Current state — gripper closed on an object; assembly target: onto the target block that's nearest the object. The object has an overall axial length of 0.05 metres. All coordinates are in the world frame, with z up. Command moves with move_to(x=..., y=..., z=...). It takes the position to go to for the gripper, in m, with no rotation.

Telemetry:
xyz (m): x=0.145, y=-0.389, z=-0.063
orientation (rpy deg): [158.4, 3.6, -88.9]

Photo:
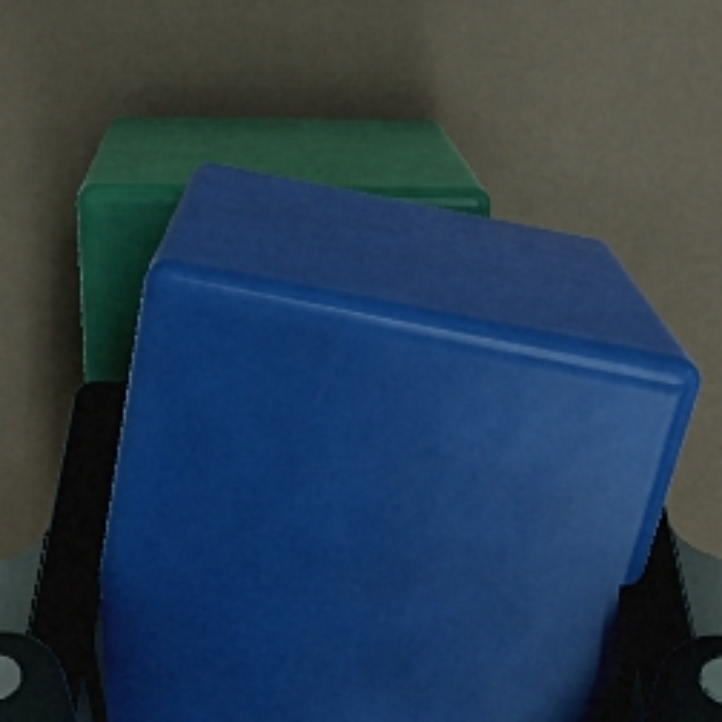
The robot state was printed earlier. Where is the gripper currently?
x=0.145, y=-0.389, z=-0.063
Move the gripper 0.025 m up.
move_to(x=0.145, y=-0.389, z=-0.038)
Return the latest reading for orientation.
[158.4, 3.6, -88.9]
